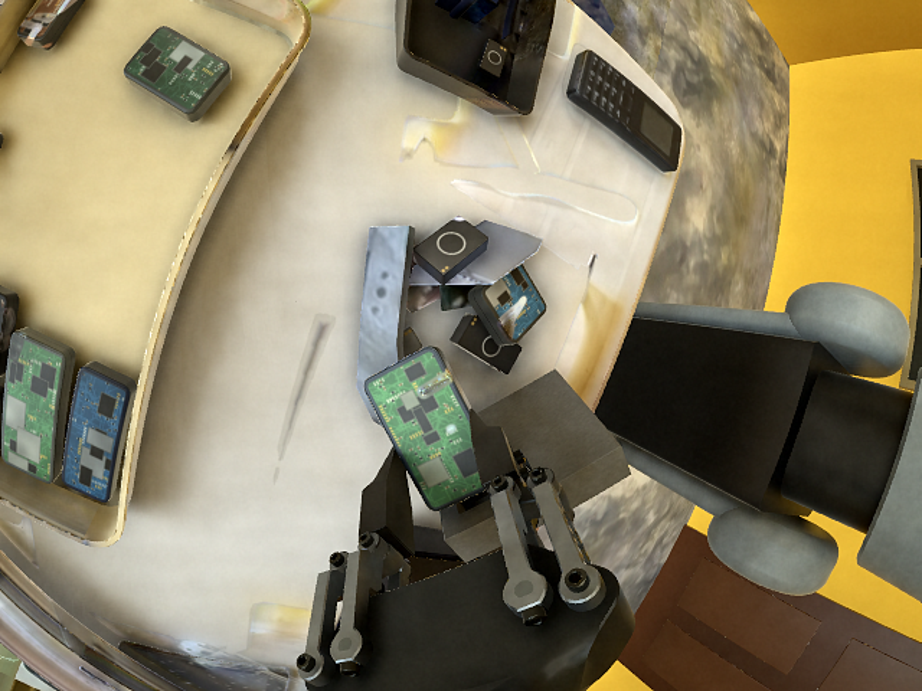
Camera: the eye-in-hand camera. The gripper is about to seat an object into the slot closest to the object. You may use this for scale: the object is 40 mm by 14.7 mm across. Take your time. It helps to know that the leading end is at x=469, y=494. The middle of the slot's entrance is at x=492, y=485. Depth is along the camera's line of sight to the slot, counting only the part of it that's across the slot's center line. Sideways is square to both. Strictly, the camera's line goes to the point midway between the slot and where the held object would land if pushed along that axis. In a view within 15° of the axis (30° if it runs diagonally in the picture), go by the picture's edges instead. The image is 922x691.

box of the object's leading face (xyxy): [434, 473, 503, 514]
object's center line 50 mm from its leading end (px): x=420, y=403
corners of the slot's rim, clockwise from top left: x=453, y=493, x=525, y=455, x=535, y=475, x=458, y=514
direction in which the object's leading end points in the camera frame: [0.46, 0.88, -0.06]
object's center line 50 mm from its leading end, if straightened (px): x=415, y=421

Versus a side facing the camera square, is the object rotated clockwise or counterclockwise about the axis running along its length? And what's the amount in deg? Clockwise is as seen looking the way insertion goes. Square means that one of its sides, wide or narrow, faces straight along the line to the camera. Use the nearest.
clockwise, 13°

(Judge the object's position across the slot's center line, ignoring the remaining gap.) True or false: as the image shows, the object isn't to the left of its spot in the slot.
False

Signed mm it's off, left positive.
11.7 mm

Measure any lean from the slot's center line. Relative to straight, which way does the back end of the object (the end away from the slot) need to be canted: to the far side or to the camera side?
Camera side

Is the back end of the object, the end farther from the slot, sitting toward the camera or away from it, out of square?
Away from it

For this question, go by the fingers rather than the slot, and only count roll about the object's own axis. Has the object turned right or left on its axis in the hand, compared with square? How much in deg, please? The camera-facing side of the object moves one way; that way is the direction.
right, 1°

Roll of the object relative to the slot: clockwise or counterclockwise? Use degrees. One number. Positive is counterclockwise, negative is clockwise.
-2
